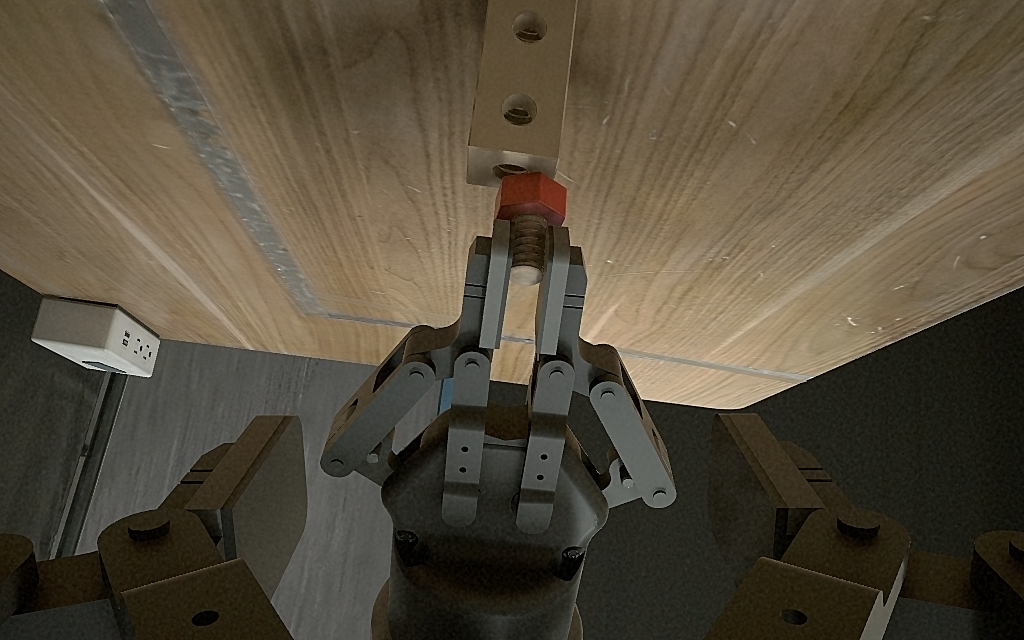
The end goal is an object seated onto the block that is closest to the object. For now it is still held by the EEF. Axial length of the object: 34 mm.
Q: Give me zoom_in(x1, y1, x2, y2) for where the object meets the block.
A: zoom_in(420, 70, 670, 320)
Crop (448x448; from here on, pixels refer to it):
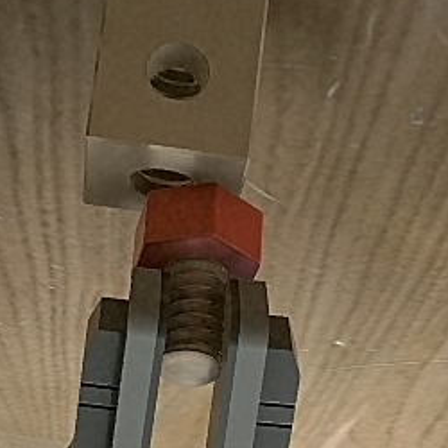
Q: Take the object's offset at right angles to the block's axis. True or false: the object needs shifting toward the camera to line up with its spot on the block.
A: True
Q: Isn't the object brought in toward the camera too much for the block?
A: No
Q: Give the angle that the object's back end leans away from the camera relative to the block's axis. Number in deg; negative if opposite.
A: -13.6
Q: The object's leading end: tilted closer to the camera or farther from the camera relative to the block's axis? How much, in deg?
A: farther, 13.6°
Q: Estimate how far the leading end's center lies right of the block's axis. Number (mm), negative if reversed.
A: 7.6
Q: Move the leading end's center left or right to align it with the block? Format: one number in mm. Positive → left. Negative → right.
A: 7.6
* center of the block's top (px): (162, 184)
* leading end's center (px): (198, 220)
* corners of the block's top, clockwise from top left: (83, 138), (251, 160), (233, 225), (81, 205)
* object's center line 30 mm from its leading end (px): (189, 355)
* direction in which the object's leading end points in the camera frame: [0.07, -0.88, 0.47]
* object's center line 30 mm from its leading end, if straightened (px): (181, 370)
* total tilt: 13.7°
